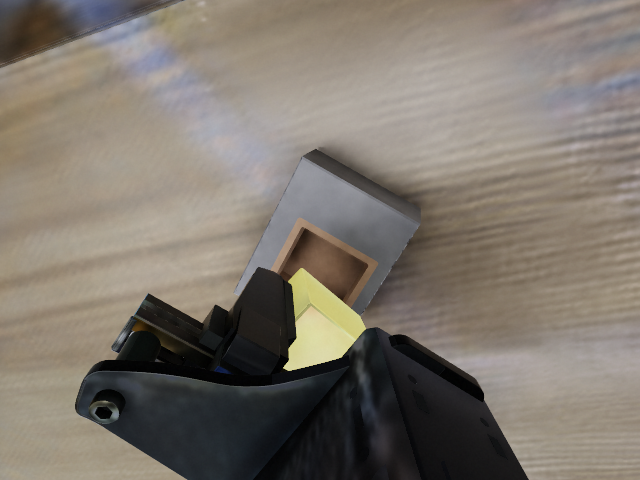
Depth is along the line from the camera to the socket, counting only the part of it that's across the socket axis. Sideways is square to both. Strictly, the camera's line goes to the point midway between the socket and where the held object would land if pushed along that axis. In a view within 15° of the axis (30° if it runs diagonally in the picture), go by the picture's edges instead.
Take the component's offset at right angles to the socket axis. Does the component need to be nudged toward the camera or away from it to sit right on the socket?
Toward it
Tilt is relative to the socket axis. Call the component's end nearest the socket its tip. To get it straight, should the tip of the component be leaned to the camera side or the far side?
Lean it 11° to the camera side.
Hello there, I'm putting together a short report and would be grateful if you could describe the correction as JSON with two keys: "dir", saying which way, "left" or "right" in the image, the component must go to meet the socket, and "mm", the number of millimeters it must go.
{"dir": "left", "mm": 3.4}
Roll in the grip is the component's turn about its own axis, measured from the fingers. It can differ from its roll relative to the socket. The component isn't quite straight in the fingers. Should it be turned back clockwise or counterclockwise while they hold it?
It should be turned back counterclockwise, 8 degrees.
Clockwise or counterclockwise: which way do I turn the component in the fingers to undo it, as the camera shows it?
counterclockwise
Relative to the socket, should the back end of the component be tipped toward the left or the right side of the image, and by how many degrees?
Toward the left side, 16 degrees
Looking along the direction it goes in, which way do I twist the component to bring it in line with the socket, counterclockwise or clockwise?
Twist it 15° counterclockwise.
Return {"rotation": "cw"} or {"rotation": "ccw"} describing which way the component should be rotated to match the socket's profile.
{"rotation": "ccw"}
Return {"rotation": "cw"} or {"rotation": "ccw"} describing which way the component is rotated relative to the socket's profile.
{"rotation": "cw"}
